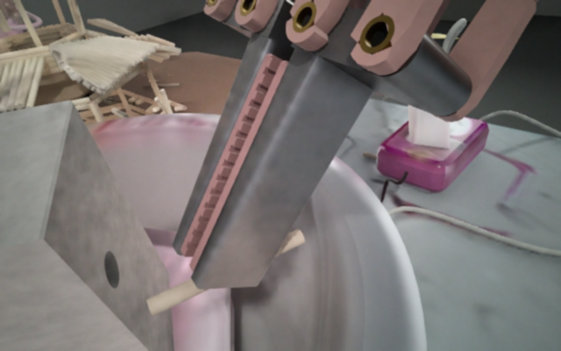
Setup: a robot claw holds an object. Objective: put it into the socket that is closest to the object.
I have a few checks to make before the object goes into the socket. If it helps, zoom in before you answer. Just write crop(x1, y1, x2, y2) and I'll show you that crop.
crop(60, 181, 230, 351)
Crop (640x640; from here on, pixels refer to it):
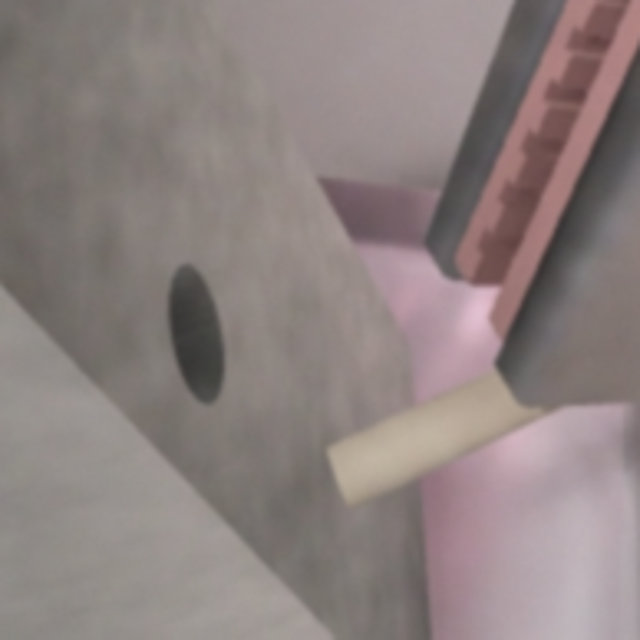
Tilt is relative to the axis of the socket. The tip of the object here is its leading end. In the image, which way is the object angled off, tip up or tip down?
Tip down
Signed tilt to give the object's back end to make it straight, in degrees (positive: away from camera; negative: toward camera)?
-10°
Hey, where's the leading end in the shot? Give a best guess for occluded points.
(339, 478)
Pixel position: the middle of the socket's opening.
(197, 333)
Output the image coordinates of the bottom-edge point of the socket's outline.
(209, 404)
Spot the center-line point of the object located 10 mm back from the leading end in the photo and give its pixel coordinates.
(473, 415)
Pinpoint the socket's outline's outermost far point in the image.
(221, 331)
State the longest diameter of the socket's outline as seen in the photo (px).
142
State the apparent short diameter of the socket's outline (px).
50
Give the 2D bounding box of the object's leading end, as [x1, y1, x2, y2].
[327, 447, 351, 510]
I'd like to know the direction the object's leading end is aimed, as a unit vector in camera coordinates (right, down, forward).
[-0.87, 0.35, -0.35]
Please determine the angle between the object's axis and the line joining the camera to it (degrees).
85
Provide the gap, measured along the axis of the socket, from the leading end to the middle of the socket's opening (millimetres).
7.5
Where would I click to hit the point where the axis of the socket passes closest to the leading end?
(303, 306)
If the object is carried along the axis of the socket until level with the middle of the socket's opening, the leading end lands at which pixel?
(232, 509)
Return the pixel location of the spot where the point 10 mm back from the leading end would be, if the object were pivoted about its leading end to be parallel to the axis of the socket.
(478, 439)
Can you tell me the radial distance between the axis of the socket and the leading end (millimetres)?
12.6
